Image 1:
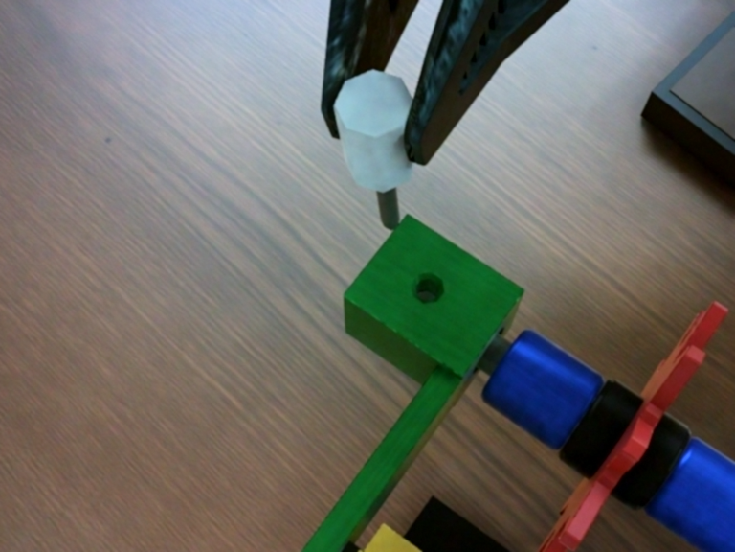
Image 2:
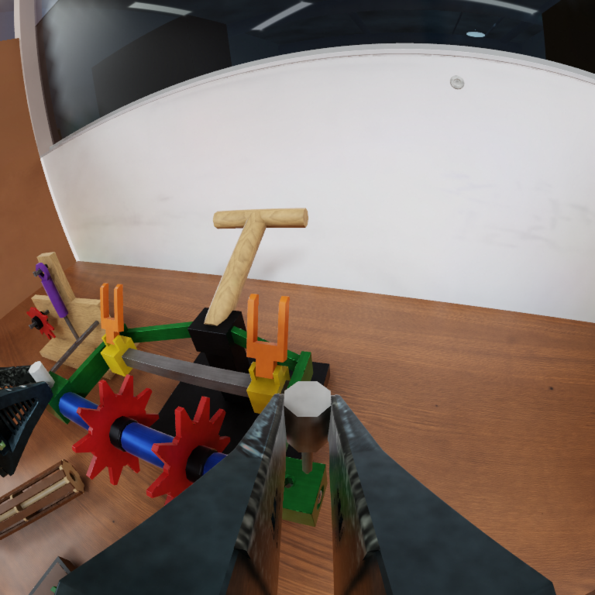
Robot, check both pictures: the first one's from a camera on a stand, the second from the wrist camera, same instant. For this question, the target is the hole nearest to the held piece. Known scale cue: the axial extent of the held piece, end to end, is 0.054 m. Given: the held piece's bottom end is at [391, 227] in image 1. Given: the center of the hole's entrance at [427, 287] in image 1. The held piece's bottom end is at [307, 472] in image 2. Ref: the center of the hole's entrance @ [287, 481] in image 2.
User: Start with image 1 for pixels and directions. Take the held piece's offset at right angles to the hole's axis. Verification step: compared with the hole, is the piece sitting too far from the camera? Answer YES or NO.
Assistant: YES
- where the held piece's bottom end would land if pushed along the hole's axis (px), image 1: [389, 260]
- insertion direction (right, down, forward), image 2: [0.11, 0.82, 0.56]
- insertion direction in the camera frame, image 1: [0.00, 0.38, 0.93]
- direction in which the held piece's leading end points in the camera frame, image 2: [0.02, 0.84, 0.55]
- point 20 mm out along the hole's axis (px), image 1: [432, 256]
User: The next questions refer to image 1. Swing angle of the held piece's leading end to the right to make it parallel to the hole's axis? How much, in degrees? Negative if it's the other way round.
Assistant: -5
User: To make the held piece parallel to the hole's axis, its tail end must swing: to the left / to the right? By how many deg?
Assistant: right, 5°
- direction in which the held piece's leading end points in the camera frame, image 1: [0.08, 0.39, 0.92]
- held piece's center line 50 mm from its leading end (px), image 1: [375, 114]
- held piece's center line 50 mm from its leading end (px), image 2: [307, 405]
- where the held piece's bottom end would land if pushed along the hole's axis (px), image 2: [310, 487]
